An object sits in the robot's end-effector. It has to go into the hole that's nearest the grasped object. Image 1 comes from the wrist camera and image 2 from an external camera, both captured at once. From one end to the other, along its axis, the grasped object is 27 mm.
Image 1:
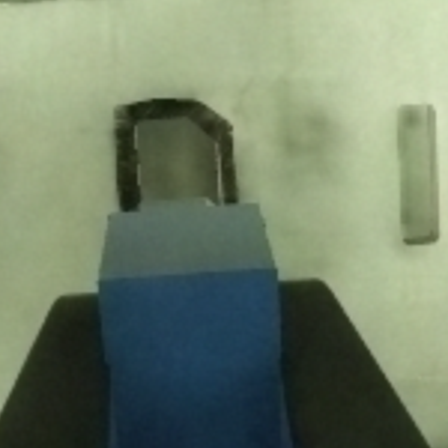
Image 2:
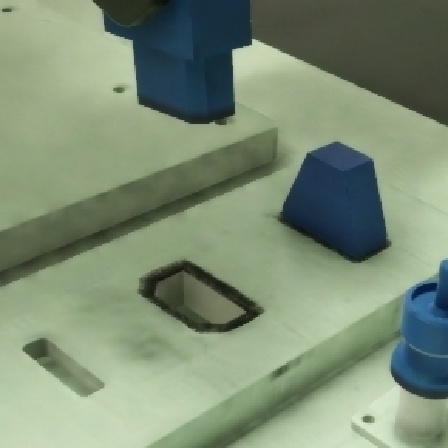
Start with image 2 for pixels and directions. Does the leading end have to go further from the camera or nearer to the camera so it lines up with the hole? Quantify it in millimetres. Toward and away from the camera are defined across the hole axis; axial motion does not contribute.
Nearer, 2 mm
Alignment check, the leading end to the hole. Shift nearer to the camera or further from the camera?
Nearer
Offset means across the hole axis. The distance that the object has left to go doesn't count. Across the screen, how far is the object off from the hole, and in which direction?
2 mm to the left
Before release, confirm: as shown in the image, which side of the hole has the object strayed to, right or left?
Left
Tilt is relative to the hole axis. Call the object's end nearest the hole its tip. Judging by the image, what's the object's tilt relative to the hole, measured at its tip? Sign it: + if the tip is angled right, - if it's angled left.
3°
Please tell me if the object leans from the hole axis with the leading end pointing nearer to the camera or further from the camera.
Nearer
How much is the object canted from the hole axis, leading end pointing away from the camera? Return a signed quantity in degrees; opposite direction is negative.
-6
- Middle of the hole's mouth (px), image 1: (181, 195)
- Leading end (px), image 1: (190, 288)
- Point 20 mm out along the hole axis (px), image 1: (185, 224)
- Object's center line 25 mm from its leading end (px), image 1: (197, 409)
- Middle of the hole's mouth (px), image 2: (195, 298)
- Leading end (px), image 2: (182, 107)
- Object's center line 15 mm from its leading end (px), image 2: (175, 10)
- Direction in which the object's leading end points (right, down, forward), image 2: [-0.03, 0.83, 0.56]
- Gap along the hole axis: 36 mm
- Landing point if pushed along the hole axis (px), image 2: (186, 290)
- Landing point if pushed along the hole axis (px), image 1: (180, 219)
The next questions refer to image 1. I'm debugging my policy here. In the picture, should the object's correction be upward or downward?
Upward
